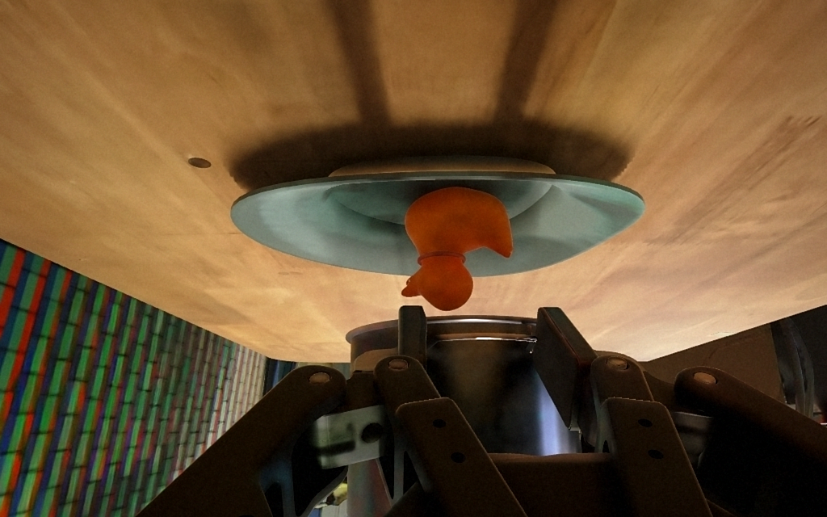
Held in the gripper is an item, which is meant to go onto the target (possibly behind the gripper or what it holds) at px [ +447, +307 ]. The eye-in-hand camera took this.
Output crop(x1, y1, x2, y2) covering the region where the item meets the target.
crop(240, 100, 640, 500)
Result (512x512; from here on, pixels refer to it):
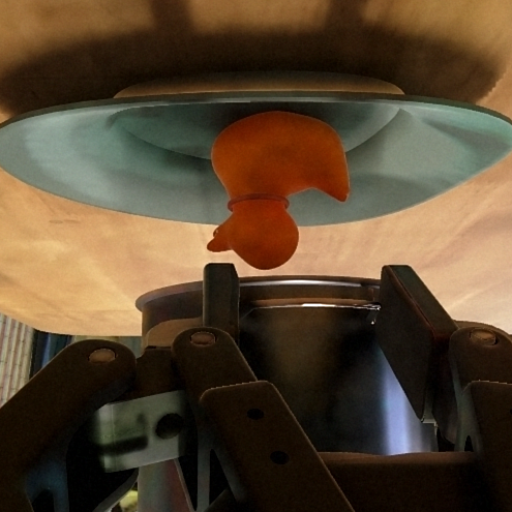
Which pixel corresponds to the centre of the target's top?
(265, 265)
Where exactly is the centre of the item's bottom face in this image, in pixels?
(280, 302)
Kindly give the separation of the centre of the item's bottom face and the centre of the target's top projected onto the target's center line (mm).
12.9 mm
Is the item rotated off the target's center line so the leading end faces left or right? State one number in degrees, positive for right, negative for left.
0
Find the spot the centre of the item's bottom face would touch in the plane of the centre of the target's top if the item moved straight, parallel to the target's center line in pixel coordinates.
(279, 264)
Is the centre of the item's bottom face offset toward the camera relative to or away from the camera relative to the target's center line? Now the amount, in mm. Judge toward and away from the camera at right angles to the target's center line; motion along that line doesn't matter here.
toward, 2.1 mm
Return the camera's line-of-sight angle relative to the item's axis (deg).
81 degrees
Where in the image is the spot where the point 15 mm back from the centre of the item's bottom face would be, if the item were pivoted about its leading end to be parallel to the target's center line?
(281, 348)
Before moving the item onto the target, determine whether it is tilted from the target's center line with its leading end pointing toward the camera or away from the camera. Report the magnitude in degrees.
toward, 1 degree
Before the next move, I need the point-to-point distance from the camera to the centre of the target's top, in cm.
22.8 cm
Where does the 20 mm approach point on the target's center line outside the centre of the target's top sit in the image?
(266, 324)
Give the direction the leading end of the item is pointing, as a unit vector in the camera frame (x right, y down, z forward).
[-0.01, -0.95, 0.30]
